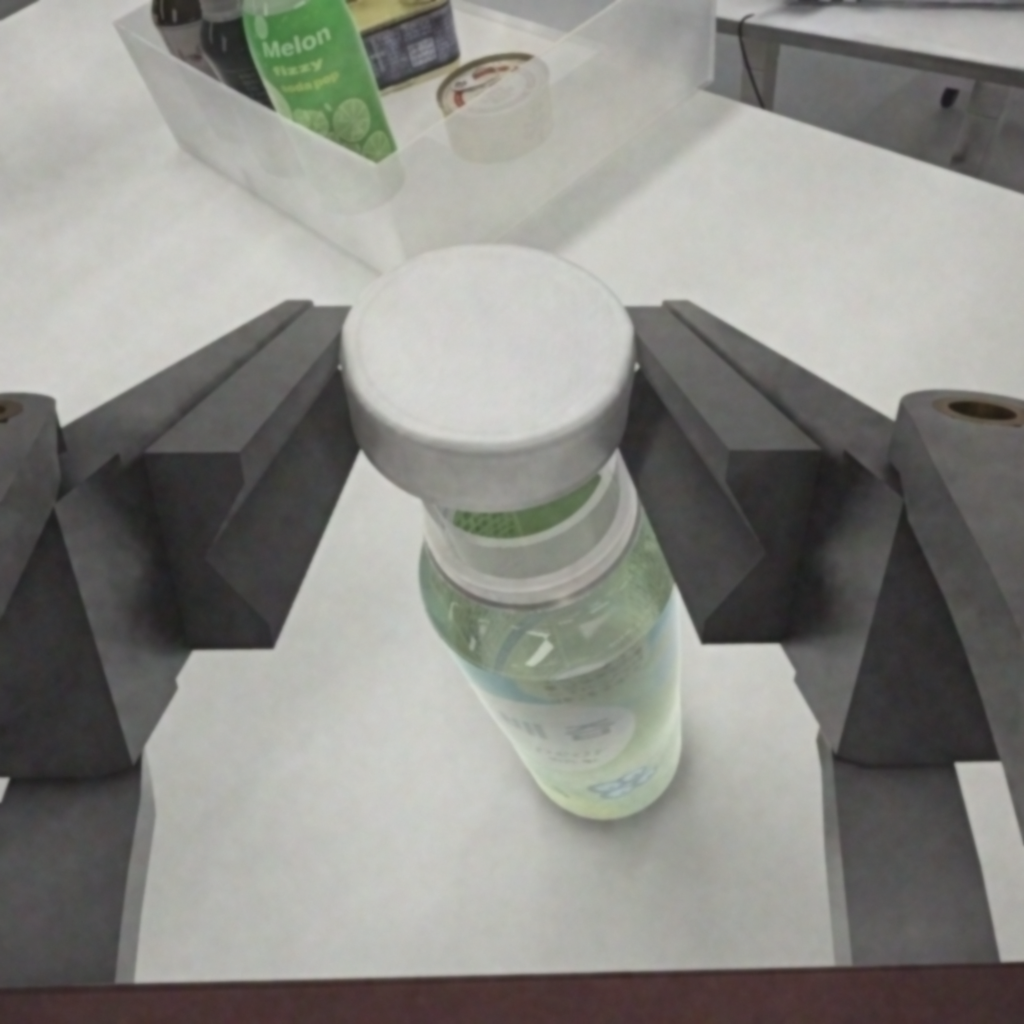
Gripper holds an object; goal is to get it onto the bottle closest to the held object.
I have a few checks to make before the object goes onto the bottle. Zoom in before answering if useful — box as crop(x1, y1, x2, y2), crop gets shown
crop(210, 210, 670, 670)
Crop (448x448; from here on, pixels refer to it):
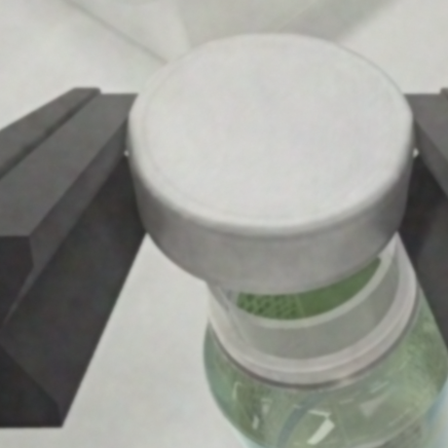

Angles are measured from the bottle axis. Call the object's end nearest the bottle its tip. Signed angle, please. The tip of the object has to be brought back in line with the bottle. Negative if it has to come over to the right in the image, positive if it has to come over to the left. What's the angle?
-12°

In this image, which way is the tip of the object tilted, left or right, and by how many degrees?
Left, 12 degrees

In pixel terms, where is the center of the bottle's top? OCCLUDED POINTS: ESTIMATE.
(296, 242)

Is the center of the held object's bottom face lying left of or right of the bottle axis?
left

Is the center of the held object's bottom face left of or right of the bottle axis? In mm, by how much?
1 mm left

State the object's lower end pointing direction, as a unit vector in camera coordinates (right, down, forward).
[-0.01, 0.55, 0.83]

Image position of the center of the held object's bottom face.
(272, 183)

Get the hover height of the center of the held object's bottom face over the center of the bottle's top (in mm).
19

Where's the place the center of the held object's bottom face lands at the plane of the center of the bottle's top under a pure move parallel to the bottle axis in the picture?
(295, 256)

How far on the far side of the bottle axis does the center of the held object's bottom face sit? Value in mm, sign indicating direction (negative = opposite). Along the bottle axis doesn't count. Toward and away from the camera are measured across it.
-3
